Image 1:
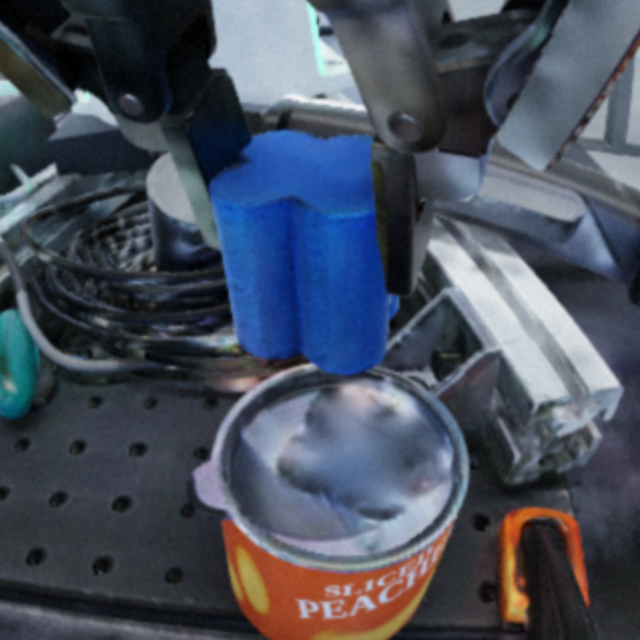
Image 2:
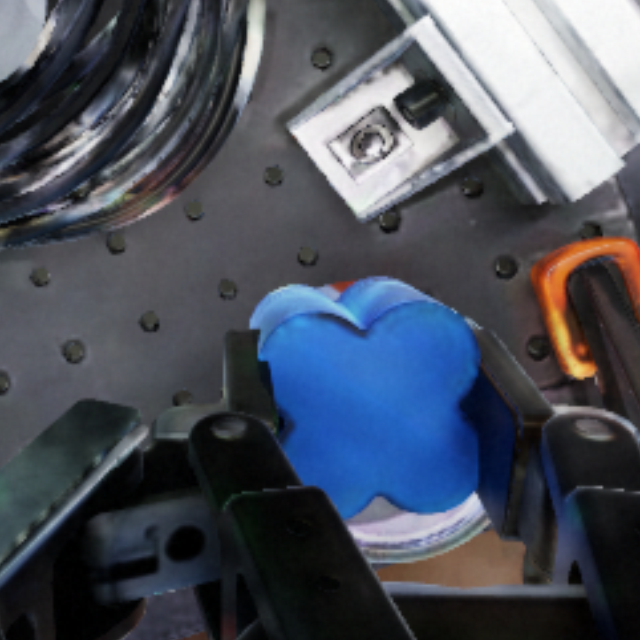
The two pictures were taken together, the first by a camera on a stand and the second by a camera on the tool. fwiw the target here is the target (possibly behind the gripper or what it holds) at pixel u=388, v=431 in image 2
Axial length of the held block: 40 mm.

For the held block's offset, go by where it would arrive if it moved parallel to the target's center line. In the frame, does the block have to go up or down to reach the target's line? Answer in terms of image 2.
It has to go down in the frame.

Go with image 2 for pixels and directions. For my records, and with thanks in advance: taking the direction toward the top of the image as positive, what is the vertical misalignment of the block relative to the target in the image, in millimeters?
+19.1 mm

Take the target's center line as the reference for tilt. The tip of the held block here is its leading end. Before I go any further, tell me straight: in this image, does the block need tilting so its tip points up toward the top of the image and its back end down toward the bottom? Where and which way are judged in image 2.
No

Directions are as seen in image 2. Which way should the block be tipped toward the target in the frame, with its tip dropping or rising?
dropping

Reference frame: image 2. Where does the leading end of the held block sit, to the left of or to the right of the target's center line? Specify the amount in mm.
14.4 mm left

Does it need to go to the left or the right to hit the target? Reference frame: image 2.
right
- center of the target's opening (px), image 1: (341, 451)
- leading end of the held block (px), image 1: (319, 315)
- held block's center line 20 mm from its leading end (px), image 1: (316, 246)
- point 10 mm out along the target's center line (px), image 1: (344, 423)
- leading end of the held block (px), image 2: (340, 366)
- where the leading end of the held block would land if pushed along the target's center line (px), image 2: (328, 350)
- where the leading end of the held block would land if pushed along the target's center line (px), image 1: (319, 382)

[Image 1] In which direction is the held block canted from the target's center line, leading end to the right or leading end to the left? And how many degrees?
1° right

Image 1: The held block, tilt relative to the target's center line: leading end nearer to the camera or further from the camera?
further

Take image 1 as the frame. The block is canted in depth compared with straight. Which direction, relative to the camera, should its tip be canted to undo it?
Toward the camera
